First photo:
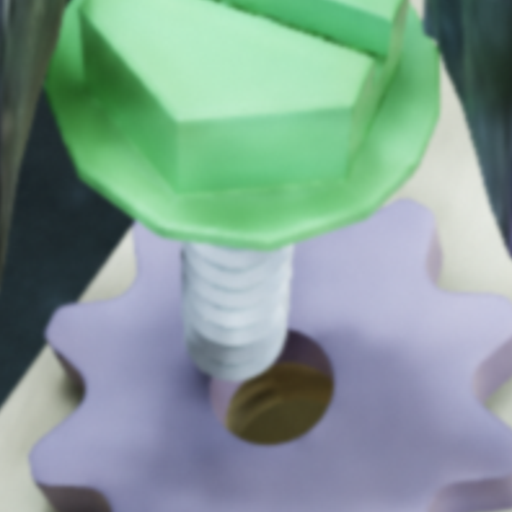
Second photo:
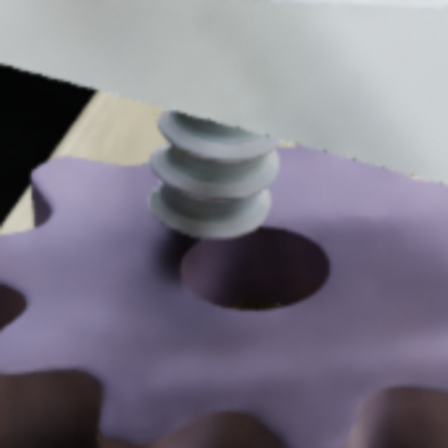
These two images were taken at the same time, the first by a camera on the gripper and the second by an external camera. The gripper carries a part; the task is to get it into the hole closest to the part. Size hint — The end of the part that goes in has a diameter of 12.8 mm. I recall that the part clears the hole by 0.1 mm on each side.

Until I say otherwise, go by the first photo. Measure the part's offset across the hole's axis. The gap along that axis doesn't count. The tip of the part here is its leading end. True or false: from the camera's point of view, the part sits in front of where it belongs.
False
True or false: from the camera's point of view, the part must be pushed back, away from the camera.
False
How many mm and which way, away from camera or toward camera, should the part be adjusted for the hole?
5 mm toward the camera.
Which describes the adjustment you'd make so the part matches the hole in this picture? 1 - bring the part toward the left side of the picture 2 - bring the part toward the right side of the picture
2
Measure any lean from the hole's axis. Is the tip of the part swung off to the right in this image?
No.
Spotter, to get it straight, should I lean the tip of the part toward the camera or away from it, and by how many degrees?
Toward the camera, 5°
